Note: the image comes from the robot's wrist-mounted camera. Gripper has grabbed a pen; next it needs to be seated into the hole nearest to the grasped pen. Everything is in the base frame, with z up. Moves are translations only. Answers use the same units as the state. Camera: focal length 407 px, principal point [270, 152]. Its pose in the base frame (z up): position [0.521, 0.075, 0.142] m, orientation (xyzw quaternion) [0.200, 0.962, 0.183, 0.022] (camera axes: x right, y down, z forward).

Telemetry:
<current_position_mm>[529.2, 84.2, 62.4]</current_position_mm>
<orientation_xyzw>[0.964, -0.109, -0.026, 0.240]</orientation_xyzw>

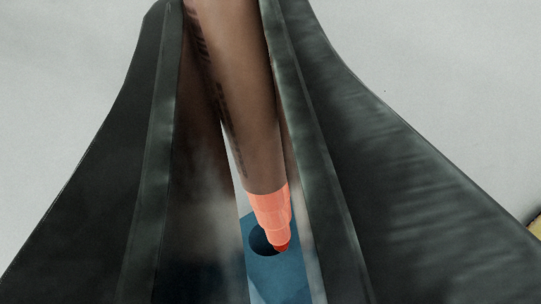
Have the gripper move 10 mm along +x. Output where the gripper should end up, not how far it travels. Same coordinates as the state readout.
[539.2, 84.2, 62.4]
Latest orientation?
[0.964, -0.109, -0.026, 0.240]
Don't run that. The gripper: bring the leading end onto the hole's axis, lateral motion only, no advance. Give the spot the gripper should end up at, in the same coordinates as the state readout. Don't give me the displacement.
[532.1, 80.9, 56.3]
